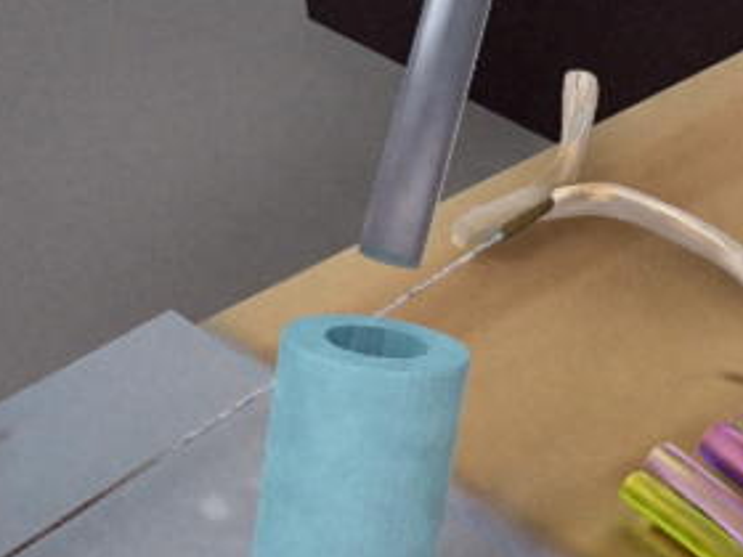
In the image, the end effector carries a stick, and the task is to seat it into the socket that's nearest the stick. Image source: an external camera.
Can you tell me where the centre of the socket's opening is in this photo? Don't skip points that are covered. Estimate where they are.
(376, 341)

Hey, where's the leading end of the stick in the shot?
(389, 259)

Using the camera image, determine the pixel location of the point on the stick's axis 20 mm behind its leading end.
(436, 83)

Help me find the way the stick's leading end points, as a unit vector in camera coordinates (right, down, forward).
[-0.24, 0.95, -0.20]

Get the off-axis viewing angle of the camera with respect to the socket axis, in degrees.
74 degrees

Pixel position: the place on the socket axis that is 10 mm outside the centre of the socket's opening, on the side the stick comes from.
(390, 250)

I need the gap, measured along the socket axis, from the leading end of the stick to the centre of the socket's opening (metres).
0.009 m

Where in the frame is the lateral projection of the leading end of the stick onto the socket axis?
(388, 259)

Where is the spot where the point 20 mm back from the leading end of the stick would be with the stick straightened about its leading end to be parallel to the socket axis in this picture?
(416, 70)

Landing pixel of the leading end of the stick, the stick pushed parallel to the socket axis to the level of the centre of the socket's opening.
(377, 342)

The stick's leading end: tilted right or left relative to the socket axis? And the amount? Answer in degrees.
Left, 7 degrees

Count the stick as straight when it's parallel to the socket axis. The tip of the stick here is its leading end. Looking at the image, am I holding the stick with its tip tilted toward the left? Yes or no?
Yes

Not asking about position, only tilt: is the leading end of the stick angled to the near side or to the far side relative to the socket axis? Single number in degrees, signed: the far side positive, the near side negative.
-23

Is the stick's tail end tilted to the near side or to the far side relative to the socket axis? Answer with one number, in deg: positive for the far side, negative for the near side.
+23

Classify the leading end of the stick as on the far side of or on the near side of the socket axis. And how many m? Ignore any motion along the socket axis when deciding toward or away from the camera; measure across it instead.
0.000 m

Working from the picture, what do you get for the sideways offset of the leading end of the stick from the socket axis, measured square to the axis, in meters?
0.000 m
